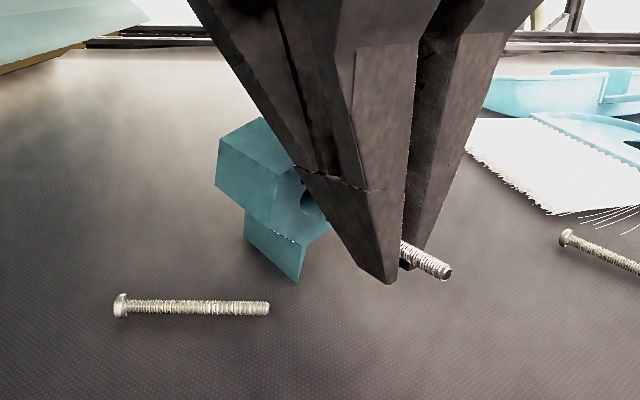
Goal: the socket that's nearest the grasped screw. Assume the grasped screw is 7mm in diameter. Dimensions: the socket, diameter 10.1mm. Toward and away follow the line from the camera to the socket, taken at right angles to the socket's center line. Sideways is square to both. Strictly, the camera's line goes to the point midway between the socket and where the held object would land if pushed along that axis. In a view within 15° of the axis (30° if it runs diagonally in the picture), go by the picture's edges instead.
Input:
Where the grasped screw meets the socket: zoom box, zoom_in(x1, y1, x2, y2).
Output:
zoom_in(270, 150, 370, 250)
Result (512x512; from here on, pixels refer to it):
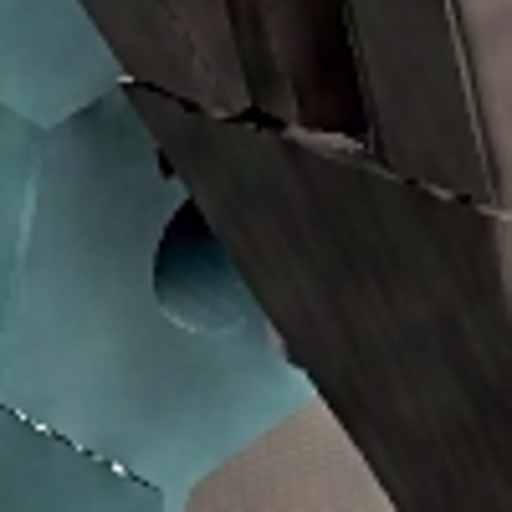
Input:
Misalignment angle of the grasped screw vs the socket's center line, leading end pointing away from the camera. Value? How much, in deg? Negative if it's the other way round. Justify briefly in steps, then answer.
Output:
If it were straight, the grasped screw would be seen about 47° from end-on
It's seen about 45° from end-on
Its rear end leans 47 - 45 = 2° toward the camera, so its leading end points away from the camera
Answer: 2
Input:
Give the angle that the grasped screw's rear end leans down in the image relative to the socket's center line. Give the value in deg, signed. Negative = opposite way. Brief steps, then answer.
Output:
Leading end at [300, 298]
10 mm back along its center line: [414, 362]
If it were straight, that would be at [415, 370]
The difference has a component of 6.8 px up in the image
At about 18.57 px/mm, that's 6.8 / 18.57 = 0.4 mm
Its rear end leans asin(0.4 / 10) = 2° that way, so its leading end points down in the image
Answer: -2
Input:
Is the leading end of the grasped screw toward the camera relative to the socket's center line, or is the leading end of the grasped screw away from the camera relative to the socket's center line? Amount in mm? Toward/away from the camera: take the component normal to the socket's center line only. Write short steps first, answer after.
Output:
Leading end at [300, 298], socket at [224, 252]
Gap along the axis ≈ 5.0 mm
Pushed straight in, it lands at [246, 265]
Its miss has a component of 25.9 px away from the camera
Scale that way ≈ 12.07 px/mm
Offset = 25.9 / 12.07 = 2.1 mm
Answer: away, 2.1 mm
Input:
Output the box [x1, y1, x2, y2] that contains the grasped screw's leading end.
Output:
[251, 241, 347, 355]
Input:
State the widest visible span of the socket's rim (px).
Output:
172 px
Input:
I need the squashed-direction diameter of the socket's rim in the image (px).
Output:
122 px
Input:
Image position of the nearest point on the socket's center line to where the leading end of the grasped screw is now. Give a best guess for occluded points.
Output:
[277, 285]
